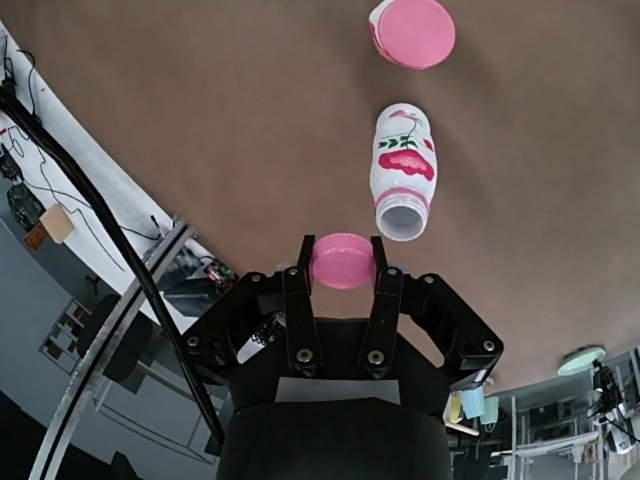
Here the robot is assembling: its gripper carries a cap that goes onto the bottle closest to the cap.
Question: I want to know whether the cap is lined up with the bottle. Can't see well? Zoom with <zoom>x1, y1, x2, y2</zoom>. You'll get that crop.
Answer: <zoom>190, 110, 440, 360</zoom>
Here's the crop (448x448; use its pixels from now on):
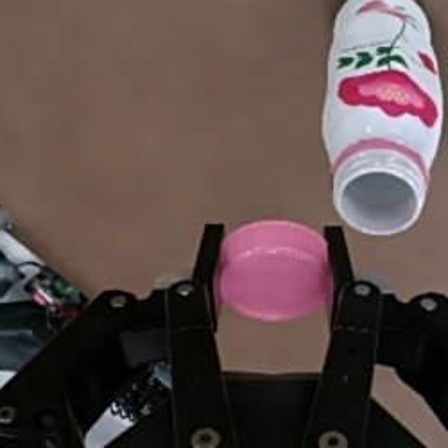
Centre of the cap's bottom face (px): (274, 262)
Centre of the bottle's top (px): (378, 203)
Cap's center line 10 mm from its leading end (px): (274, 284)
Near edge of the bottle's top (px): (386, 168)
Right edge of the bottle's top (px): (421, 210)
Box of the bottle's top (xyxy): [335, 167, 422, 235]
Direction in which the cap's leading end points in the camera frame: [0.06, -0.70, 0.71]
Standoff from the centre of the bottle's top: 35.8 mm
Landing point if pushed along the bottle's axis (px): (291, 198)
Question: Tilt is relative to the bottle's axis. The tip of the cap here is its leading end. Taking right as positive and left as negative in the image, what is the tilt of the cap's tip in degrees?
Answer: -11°
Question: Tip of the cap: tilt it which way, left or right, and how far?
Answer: 11° to the right
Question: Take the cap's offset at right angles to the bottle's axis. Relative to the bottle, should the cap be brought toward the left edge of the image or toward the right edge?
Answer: It should be brought toward the right edge.
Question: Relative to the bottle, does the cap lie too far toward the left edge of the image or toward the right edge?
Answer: It lies too far toward the left edge.
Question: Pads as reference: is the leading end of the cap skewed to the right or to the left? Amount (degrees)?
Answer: 0°
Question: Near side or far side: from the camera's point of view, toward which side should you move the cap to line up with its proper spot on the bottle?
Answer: Near side
